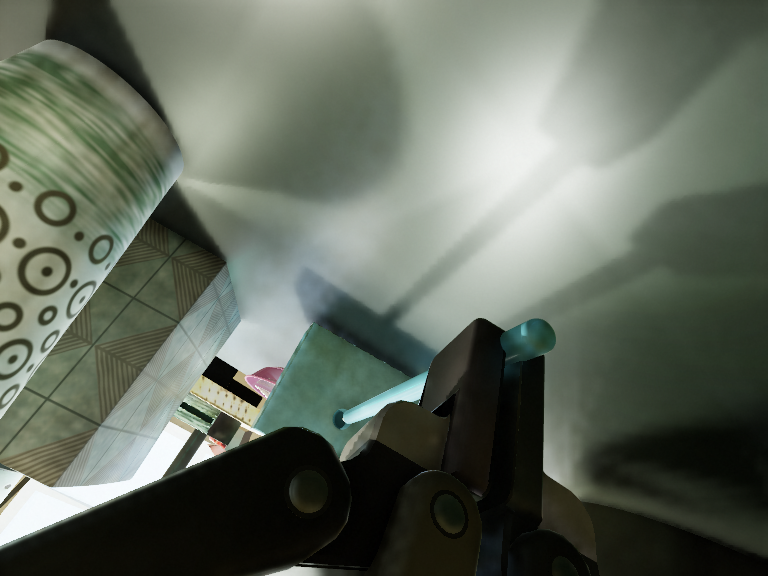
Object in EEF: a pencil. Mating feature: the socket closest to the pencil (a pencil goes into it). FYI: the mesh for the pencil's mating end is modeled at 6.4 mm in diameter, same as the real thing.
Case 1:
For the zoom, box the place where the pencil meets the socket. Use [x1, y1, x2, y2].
[290, 360, 390, 460]
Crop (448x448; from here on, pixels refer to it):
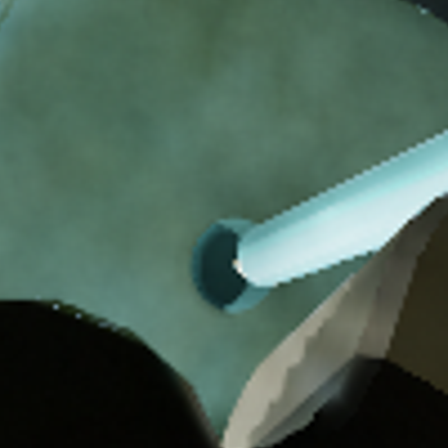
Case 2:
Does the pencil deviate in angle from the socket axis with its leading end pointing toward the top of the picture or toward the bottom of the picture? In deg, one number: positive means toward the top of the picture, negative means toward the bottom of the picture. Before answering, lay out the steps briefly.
Leading end at (240, 266)
50 mm back along its center line: (346, 220)
If it were straight, that would be at (367, 250)
The difference has a component of 29.3 px toward the top of the picture
At about 10.45 px/mm, that's 29.3 / 10.45 = 2.8 mm
Its tail end leans asin(2.8 / 50) = 3° that way, so its leading end points toward the bottom of the picture
Answer: -3
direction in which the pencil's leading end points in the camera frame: [-0.30, 0.37, 0.88]
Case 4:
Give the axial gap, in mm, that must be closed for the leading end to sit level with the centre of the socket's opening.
Can't tell exactly from nearly end-on: probably 0 to 6 mm. A look from the side would help.
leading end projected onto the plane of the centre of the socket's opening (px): (238, 266)
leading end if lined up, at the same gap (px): (236, 264)
